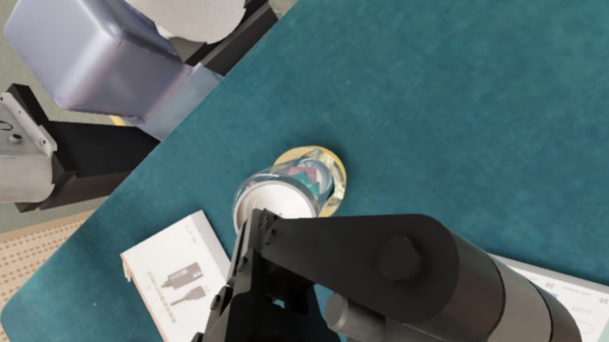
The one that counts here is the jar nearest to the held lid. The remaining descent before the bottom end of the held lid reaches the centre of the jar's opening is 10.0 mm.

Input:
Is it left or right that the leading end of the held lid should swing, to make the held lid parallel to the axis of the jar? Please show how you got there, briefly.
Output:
Leading end at (283,210)
10 mm back along its center line: (279,215)
If it were straight, that would be at (278,215)
The difference has a component of 0.9 px right
At about 1.51 px/mm, that's 0.9 / 1.51 = 0.6 mm
Its rear end leans asin(0.6 / 10) = 3° that way, so its leading end points left
Answer: Right
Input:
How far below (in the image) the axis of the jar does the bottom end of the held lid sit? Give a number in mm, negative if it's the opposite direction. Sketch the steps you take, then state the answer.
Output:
Leading end at (283,210), jar at (268,213)
Gap along the axis ≈ 10.0 mm
Pushed straight in, it lands at (287,206)
Its miss has a component of 8.4 px up in the image
Scale that way ≈ 1.33 px/mm
Offset = 8.4 / 1.33 = 6.3 mm
Answer: -6.3
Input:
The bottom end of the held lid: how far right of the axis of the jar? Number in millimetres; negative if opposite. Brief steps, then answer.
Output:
Leading end at (283,210), jar at (268,213)
Gap along the axis ≈ 10.0 mm
Pushed straight in, it lands at (287,206)
Its miss has a component of 18.6 px right
Scale that way ≈ 1.31 px/mm
Offset = 18.6 / 1.31 = 14.2 mm
Answer: +14.2
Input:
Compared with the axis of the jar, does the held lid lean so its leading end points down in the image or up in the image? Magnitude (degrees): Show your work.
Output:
Leading end at (283,210)
10 mm back along its center line: (279,215)
If it were straight, that would be at (278,215)
The difference has a component of 0.6 px down in the image
At about 1.53 px/mm, that's 0.6 / 1.53 = 0.4 mm
Its rear end leans asin(0.4 / 10) = 2° that way, so its leading end points up in the image
Answer: Up, 2°
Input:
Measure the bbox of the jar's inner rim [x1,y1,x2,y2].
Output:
[235, 177, 305, 248]
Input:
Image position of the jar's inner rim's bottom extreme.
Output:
(269,248)
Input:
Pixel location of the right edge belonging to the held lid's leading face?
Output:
(318,212)
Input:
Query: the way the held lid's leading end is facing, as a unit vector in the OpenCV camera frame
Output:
[0.17, -0.15, 0.97]
